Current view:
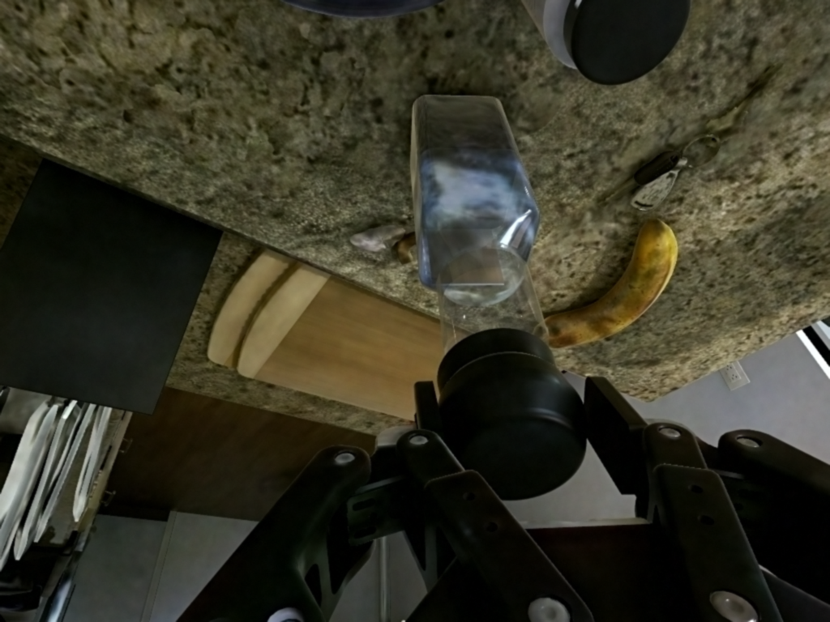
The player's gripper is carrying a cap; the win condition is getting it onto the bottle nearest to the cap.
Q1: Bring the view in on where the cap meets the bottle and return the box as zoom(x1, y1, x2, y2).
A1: zoom(370, 270, 610, 510)
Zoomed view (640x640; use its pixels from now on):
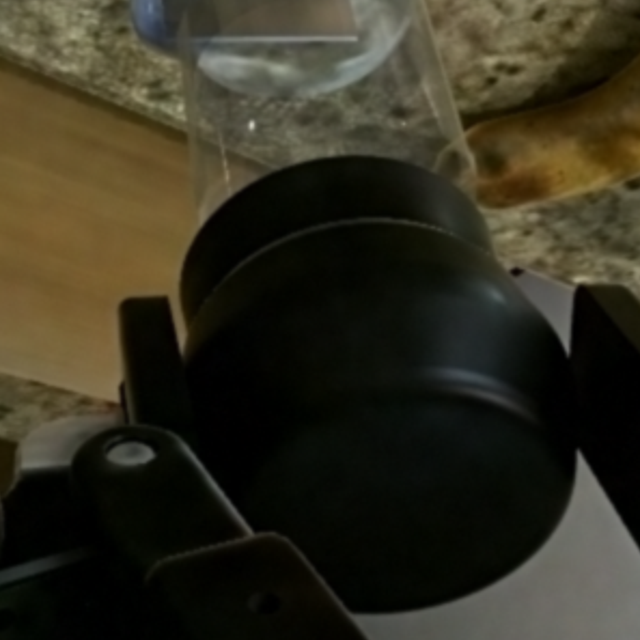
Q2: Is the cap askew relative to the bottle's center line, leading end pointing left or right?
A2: Left
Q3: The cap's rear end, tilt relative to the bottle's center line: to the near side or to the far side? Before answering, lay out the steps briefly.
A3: If it were straight, the cap would be seen about 59° from end-on
It's seen about 42° from end-on
Its rear end leans 59 - 42 = 17° to the near side, so its leading end points to the far side
Answer: Near side
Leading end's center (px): [336, 283]
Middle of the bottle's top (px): [337, 218]
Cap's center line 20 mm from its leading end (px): [361, 379]
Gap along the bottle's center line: 11.5 mm
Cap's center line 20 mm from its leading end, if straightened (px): [360, 405]
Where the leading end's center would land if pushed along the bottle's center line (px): [324, 220]
